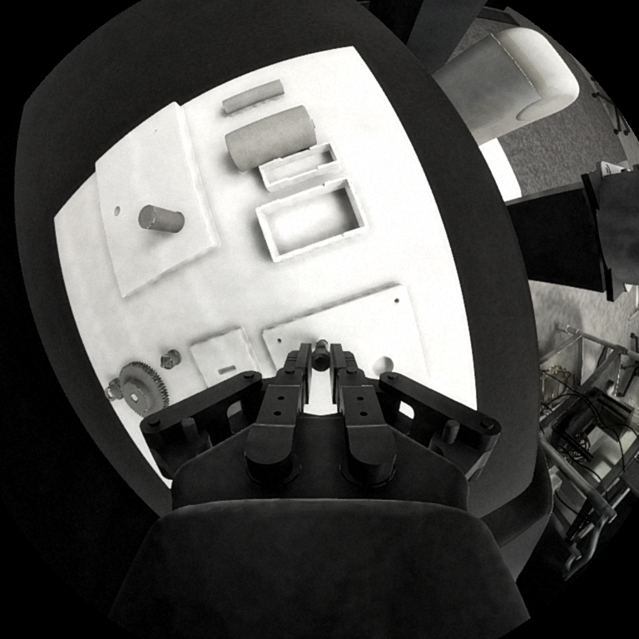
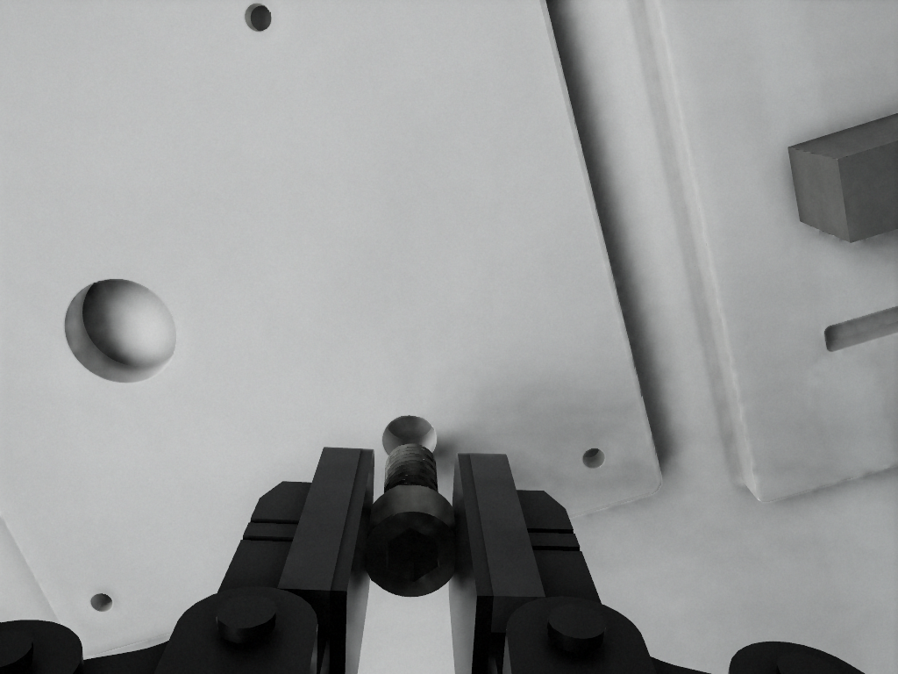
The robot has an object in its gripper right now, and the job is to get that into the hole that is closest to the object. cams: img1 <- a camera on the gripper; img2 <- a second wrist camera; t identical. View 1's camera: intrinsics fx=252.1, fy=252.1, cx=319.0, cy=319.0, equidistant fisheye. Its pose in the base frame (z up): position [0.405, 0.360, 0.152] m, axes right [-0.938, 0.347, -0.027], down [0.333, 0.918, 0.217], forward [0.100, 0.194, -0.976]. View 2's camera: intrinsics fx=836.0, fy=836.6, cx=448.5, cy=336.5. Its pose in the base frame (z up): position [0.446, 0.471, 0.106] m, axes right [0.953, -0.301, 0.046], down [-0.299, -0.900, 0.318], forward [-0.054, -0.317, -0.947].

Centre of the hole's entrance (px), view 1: [322, 345]
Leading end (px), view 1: [321, 345]
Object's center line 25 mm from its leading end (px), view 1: [320, 360]
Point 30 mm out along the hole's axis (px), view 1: [321, 360]
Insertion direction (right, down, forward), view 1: [0.03, -0.22, 0.98]
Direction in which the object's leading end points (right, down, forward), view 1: [0.03, -0.27, 0.96]
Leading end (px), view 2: [410, 464]
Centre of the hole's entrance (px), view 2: [409, 440]
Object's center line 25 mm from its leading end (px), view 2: [411, 542]
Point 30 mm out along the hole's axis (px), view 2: [409, 537]
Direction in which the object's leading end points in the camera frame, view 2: [-0.05, -0.27, 0.96]
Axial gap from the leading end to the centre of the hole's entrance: 6 mm
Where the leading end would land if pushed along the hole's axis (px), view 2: [410, 448]
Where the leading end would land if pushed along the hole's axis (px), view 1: [321, 343]
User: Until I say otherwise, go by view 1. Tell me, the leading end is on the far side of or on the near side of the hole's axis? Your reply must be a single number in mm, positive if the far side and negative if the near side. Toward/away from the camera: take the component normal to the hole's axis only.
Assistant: -2
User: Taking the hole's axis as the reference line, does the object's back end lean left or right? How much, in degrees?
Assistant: 0 deg
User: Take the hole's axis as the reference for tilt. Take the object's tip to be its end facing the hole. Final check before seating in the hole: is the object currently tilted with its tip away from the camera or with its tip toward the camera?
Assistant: It is tilted with its tip 3° toward the camera.
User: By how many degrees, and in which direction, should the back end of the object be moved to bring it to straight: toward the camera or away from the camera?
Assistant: 3°, toward the camera
